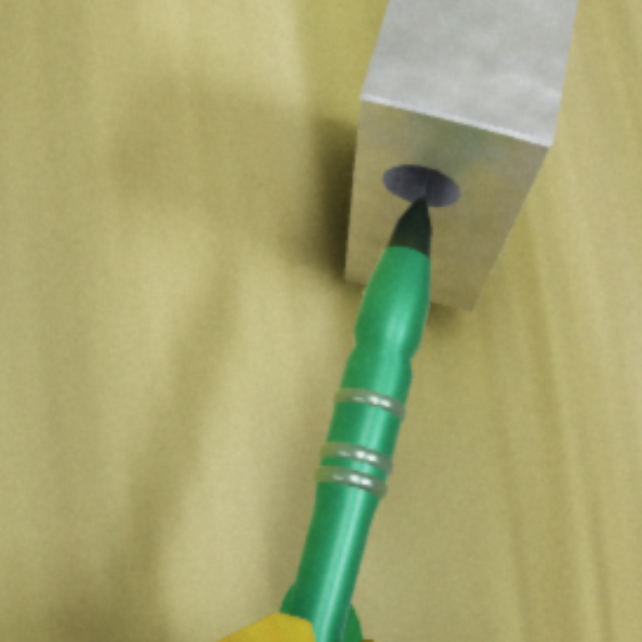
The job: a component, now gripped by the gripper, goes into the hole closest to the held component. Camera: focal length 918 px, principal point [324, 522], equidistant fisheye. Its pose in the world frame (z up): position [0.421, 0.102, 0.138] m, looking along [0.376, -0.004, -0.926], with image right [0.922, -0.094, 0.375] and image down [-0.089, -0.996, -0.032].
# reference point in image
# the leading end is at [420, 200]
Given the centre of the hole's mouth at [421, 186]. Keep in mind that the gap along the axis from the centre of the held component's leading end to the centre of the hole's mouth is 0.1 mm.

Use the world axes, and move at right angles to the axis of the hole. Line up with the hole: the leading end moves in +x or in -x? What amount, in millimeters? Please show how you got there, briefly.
Move right ≈ -0.4 mm, along [0.87, -0.34, 0.37]
Move away from the camera ≈ -3.8 mm, along [0.34, -0.13, -0.93]
x: -0.4 × 0.87 + -3.8 × 0.34 = -1.6 mm
=> 1.6 mm -x
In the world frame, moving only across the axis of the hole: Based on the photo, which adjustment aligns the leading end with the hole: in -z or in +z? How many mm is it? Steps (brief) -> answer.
Move right ≈ -0.4 mm, along [0.87, -0.34, 0.37]
Move away from the camera ≈ -3.8 mm, along [0.34, -0.13, -0.93]
z: -0.4 × 0.37 + -3.8 × -0.93 = 3.4 mm
=> 3.4 mm +z
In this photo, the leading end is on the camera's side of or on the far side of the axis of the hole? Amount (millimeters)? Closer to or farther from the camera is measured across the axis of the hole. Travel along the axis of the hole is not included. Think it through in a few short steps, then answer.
Leading end at [420, 200], hole at [421, 186]
Gap along the axis ≈ 0.1 mm
Pushed straight in, it lands at [420, 200]
Its miss has a component of 13.6 px away from the camera
Scale that way ≈ 3.58 px/mm
Offset = 13.6 / 3.58 = 3.8 mm
=> 3.8 mm to the far side
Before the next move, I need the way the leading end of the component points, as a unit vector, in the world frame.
[0.36, 0.93, -0.01]
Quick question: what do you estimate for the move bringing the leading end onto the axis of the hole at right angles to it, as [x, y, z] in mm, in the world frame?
[-1.6, 0.6, 3.4]
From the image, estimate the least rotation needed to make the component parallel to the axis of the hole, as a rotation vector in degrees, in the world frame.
[0, 0, 0]
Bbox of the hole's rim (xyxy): [382, 165, 461, 206]
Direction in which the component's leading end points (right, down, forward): [0.24, -0.96, 0.14]
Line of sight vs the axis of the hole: 61°
